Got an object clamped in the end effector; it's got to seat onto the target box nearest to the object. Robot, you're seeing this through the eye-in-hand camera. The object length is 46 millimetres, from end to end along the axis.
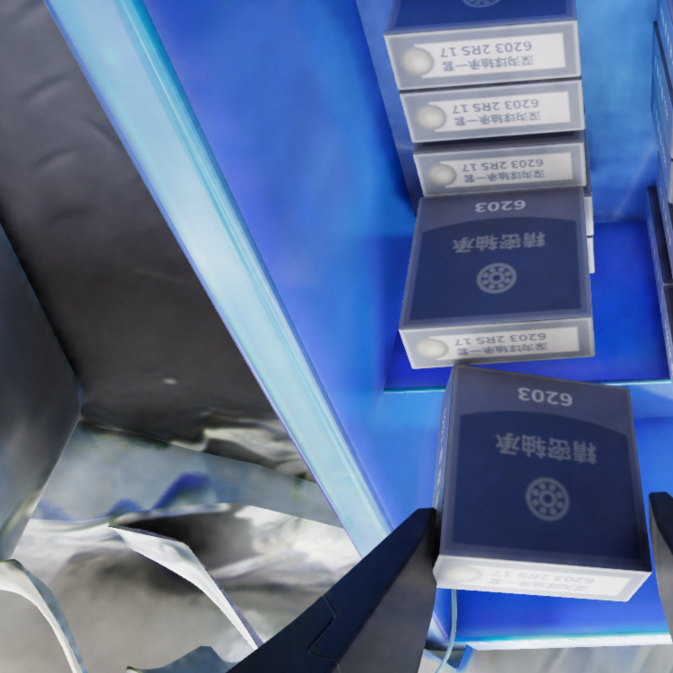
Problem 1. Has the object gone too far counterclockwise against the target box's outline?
No
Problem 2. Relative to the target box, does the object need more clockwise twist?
No.
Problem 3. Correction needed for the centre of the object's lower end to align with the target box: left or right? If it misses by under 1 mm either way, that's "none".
left
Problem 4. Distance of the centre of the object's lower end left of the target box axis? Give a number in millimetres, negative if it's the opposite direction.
-5
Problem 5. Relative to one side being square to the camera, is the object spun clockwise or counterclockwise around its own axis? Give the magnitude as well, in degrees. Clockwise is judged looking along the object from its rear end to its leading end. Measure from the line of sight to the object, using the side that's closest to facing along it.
clockwise, 16°
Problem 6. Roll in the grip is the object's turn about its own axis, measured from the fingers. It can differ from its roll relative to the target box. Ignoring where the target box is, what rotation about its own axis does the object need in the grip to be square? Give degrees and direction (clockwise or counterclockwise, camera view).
20° counterclockwise
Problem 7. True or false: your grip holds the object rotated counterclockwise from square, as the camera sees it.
False
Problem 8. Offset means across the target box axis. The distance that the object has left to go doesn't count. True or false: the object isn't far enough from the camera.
True
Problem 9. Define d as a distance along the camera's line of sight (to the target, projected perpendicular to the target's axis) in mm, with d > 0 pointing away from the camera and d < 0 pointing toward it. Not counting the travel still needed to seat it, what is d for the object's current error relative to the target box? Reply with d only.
-2
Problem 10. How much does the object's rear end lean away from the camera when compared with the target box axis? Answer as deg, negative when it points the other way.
-1
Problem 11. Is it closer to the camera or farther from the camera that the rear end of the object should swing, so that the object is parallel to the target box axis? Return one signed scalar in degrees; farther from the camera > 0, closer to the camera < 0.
1
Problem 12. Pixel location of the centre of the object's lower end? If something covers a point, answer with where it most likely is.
[535, 393]
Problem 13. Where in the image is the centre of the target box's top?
[518, 261]
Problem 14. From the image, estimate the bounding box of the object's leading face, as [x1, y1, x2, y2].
[441, 362, 630, 421]
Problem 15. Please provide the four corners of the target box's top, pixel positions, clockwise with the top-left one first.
[438, 247], [594, 237], [596, 274], [447, 284]
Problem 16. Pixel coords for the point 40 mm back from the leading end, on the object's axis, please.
[538, 553]
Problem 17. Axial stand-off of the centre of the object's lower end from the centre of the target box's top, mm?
47 mm
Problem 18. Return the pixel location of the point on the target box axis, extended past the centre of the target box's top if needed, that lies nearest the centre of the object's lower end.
[516, 397]
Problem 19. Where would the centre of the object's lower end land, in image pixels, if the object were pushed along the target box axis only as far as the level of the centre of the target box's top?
[535, 256]
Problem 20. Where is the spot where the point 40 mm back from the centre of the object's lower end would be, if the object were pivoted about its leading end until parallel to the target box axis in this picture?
[536, 554]
